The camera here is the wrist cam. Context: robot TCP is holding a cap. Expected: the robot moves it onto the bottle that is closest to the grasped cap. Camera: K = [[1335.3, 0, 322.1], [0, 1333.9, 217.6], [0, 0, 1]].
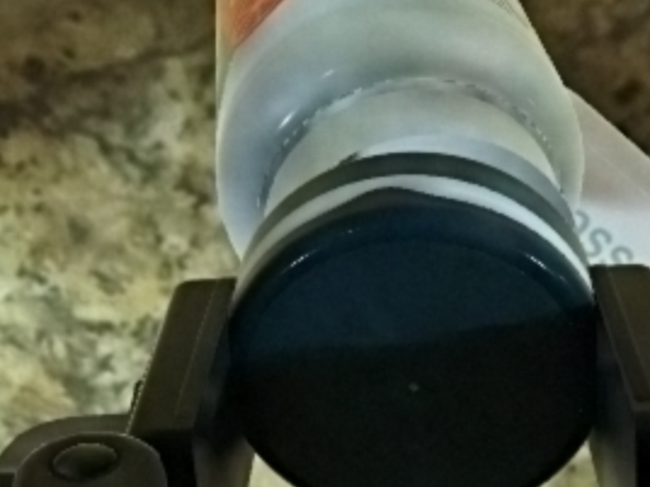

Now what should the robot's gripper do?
Tilt the cap's rear end 6° right, pivoting on its leading end. Shift the cap 2.1 mm right and 3.2 mm to the far side. Then guide it straight on.
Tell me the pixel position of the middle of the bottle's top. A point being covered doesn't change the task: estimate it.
[425, 276]
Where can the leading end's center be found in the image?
[413, 309]
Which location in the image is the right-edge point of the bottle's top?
[582, 243]
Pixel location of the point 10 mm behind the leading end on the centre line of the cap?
[413, 361]
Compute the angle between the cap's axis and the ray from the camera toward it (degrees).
34°
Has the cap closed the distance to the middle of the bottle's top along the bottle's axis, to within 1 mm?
no
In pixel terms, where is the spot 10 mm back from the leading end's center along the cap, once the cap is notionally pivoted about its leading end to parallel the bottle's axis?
[424, 361]
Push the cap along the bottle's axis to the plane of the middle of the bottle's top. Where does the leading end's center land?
[403, 258]
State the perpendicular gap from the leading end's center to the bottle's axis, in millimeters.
3.8 mm
